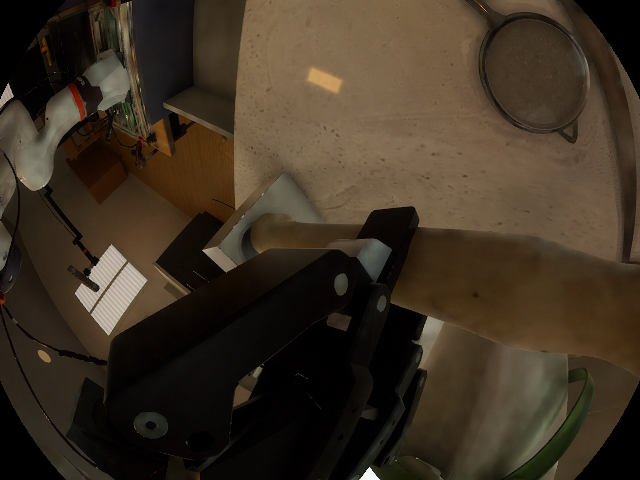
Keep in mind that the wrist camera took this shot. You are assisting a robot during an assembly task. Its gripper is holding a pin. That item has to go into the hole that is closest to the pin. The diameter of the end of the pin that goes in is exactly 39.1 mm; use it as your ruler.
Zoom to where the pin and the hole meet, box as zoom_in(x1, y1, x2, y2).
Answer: zoom_in(210, 130, 370, 290)
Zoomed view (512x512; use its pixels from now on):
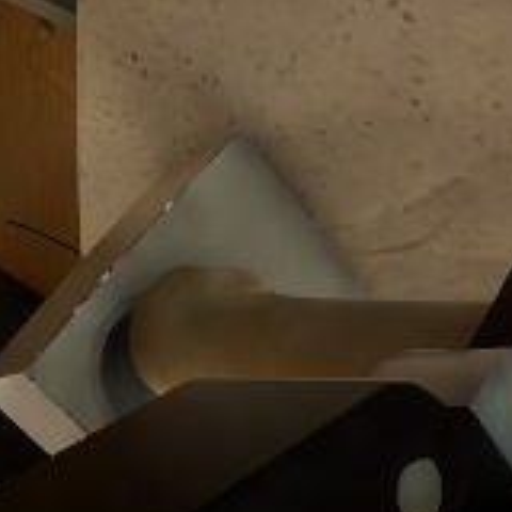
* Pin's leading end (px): [190, 333]
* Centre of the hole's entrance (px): [163, 372]
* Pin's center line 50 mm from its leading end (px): [282, 354]
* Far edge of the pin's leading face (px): [250, 324]
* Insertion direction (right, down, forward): [-0.69, 0.10, 0.71]
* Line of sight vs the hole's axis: 30 degrees
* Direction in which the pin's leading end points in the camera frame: [-0.59, -0.12, 0.80]
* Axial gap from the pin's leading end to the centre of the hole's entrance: 0.58 cm
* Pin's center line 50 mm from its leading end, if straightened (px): [306, 306]
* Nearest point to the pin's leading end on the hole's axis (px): [173, 370]
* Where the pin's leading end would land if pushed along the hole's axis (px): [180, 335]
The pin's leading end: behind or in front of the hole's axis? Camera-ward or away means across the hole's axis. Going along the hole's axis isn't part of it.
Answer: Behind
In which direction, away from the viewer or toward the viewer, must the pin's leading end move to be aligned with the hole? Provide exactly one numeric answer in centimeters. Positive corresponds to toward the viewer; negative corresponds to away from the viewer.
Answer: +0.77
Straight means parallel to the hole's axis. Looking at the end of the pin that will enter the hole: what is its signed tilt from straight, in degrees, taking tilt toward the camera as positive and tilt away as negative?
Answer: -10°
